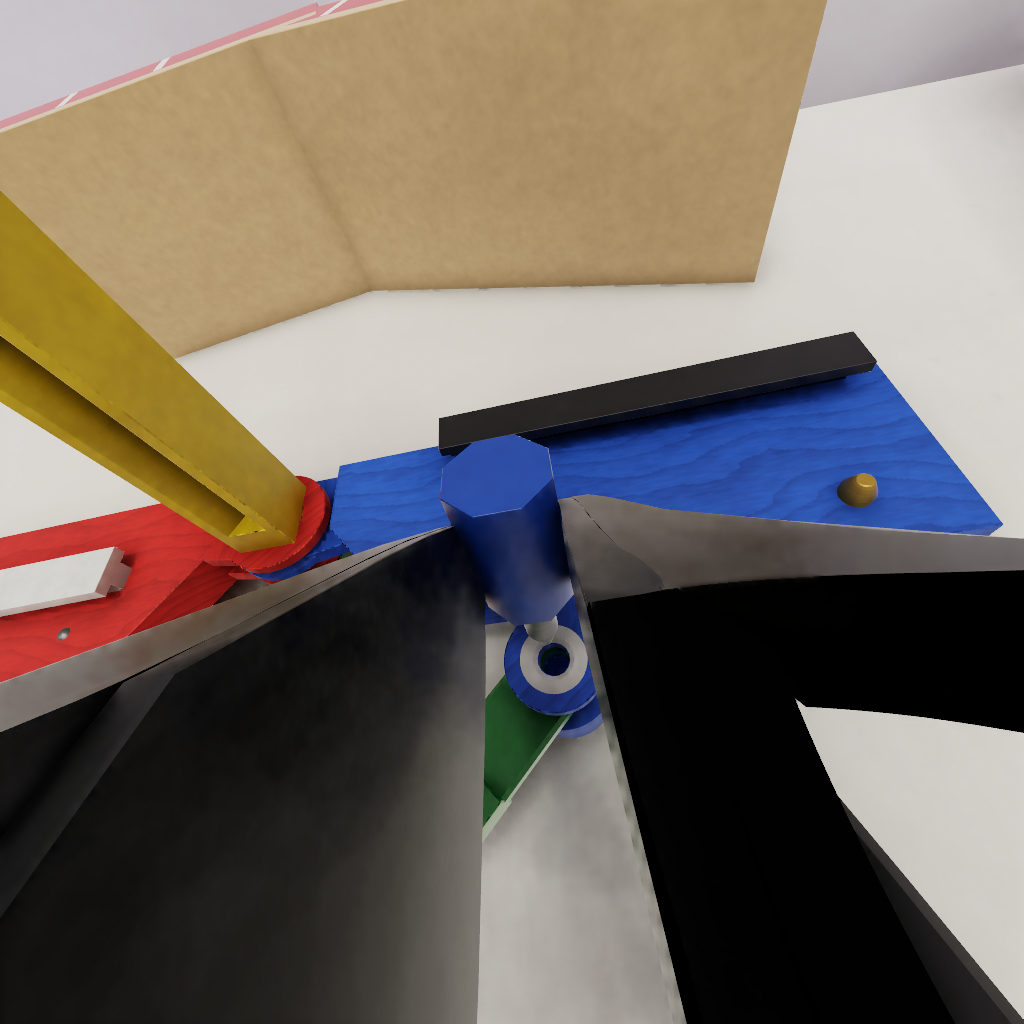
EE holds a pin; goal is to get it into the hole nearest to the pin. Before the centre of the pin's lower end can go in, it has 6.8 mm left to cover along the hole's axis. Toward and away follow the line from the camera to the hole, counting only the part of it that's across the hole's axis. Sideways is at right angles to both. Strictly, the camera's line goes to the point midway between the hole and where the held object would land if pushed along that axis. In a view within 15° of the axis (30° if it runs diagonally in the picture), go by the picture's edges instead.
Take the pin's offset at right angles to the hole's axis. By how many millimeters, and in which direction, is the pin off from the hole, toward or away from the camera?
2.3 mm away from the camera
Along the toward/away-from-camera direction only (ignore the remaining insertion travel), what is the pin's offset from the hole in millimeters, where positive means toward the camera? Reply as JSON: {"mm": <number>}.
{"mm": -2.3}
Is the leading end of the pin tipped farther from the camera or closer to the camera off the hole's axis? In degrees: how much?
9 degrees closer
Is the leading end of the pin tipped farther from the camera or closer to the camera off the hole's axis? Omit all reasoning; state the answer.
Closer
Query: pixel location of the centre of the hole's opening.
(553, 658)
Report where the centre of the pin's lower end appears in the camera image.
(546, 640)
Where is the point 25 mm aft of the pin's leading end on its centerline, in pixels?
(527, 579)
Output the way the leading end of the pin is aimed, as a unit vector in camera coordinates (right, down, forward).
[0.19, 0.66, 0.72]
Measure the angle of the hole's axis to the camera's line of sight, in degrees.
16
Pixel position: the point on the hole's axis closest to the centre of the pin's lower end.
(549, 650)
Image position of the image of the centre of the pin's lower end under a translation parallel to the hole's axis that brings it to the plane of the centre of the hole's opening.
(550, 648)
